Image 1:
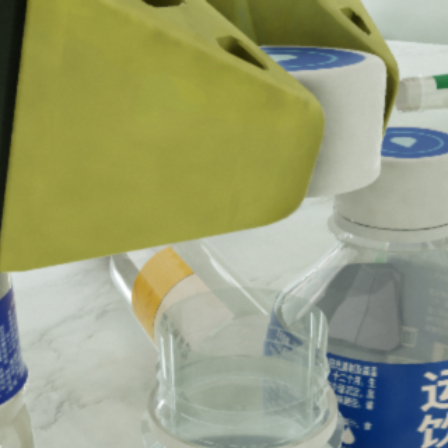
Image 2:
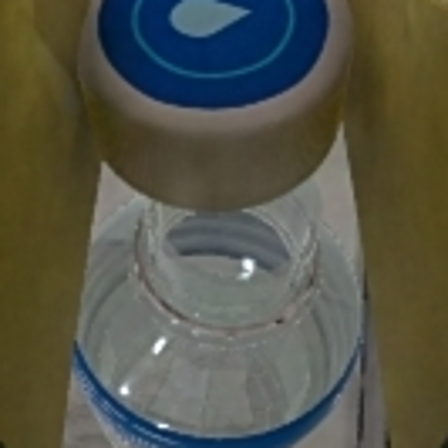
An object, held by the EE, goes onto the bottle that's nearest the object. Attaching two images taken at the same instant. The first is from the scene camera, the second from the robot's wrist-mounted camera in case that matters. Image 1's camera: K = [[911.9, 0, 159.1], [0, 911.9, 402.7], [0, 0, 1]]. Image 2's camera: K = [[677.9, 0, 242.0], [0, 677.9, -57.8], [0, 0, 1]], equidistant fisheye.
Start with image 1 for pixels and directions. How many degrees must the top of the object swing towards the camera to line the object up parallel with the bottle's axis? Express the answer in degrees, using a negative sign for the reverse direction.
4
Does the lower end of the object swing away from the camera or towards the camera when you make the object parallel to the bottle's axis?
away
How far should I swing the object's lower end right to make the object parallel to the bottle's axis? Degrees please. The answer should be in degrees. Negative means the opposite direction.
1
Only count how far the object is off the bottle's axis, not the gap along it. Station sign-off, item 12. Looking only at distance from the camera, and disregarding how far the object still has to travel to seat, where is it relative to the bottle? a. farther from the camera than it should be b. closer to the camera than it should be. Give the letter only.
a
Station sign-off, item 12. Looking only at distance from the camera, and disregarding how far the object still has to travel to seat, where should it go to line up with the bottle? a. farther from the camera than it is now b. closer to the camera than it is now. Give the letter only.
b
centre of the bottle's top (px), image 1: (241, 322)
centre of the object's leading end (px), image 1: (269, 170)
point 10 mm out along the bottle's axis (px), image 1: (241, 262)
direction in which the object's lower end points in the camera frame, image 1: [0.02, 0.88, 0.47]
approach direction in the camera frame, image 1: [0.05, 0.85, 0.53]
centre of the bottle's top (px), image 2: (236, 205)
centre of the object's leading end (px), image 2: (214, 100)
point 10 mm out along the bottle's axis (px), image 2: (242, 171)
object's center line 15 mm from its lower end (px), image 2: (212, 16)
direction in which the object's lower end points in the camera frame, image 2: [-0.02, 0.76, 0.65]
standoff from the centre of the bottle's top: 23 mm
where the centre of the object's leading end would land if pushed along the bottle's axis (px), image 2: (204, 191)
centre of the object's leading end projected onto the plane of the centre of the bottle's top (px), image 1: (266, 313)
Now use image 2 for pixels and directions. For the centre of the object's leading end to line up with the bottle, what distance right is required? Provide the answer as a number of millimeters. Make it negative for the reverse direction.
5
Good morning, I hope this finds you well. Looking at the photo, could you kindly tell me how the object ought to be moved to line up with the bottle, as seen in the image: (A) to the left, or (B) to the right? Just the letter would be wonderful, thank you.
B
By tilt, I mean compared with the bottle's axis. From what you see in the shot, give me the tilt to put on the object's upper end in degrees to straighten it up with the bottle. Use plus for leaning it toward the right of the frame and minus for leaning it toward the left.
4°
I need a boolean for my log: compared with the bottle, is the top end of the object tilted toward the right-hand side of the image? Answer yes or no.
no
